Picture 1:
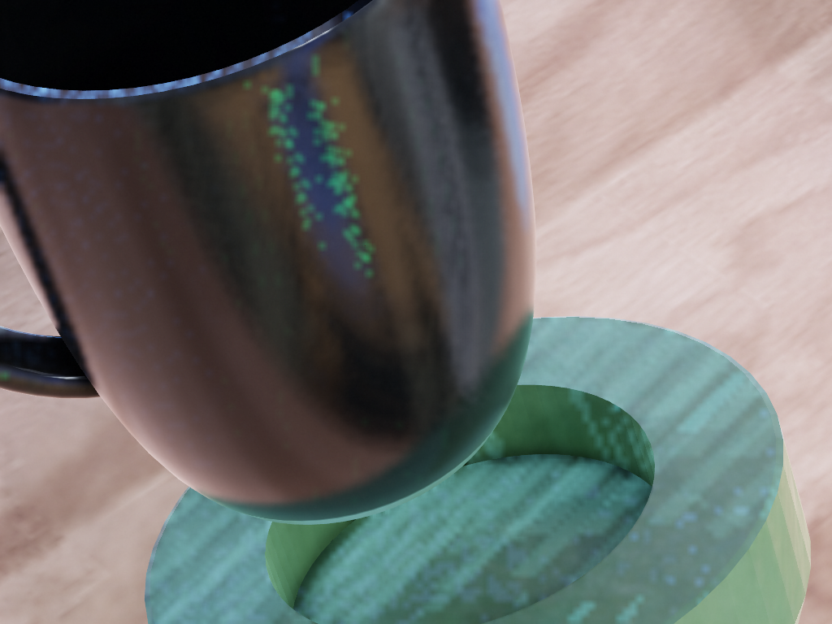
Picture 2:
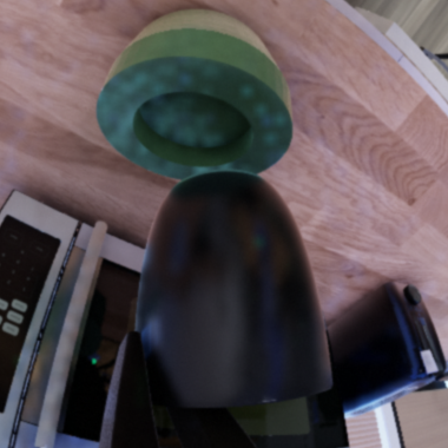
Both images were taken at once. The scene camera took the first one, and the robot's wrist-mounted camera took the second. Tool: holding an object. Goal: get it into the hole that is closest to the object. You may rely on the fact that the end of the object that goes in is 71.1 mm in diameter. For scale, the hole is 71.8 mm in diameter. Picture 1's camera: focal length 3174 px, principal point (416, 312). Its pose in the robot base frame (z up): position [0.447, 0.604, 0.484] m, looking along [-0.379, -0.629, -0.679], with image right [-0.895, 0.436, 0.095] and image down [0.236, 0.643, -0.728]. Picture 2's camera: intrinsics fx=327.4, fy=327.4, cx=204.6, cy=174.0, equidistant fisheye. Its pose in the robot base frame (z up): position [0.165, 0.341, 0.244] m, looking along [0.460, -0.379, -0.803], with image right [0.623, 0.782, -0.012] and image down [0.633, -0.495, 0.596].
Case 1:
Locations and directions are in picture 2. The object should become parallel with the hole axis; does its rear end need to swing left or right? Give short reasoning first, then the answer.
Leading end at (220, 199)
50 mm back along its center line: (227, 290)
If it were straight, that would be at (211, 292)
The difference has a component of 14.7 px right
At about 2.1 px/mm, that's 14.7 / 2.1 = 7.0 mm
Its rear end leans asin(7.0 / 50) = 8° that way, so its leading end points left
=> Left
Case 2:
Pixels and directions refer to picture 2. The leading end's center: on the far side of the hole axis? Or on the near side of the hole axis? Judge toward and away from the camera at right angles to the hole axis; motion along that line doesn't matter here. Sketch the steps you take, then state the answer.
Picture 2: leading end at (220, 199), hole at (192, 134)
Picture 1: leading end at (346, 401), hole at (458, 504)
Let g be the gap along the axis, d the offset away from picture 2's camera, and s the offset to the right in picture 2
s ≈ 20.9 mm
In picture 2 it looks 31.7 mm out along the axis: 0.8 g + 0.59 d - 0.04 s = 31.7
In picture 1 it looks -12.2 mm across the axis (right is positive): -0.88 d - 0.48 s = -12.2
Solving: g = 38.9 mm, d = 2.5 mm
=> Far side
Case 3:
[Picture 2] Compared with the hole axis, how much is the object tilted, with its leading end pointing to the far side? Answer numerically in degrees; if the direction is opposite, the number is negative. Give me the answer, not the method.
5
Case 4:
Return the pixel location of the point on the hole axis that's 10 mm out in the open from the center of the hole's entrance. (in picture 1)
(443, 460)
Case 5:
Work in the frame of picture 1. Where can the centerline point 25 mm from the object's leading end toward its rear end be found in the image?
(308, 292)
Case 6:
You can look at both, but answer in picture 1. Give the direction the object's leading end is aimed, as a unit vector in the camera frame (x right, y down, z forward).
[0.23, 0.73, 0.65]
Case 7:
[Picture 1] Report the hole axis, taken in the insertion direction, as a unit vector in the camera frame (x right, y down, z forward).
[0.27, 0.82, 0.51]
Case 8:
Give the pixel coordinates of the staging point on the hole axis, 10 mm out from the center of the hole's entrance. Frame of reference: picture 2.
(189, 148)
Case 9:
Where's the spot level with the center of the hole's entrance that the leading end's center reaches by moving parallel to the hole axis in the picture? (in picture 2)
(226, 141)
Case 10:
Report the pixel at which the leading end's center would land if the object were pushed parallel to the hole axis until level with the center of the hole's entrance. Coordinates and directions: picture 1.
(409, 580)
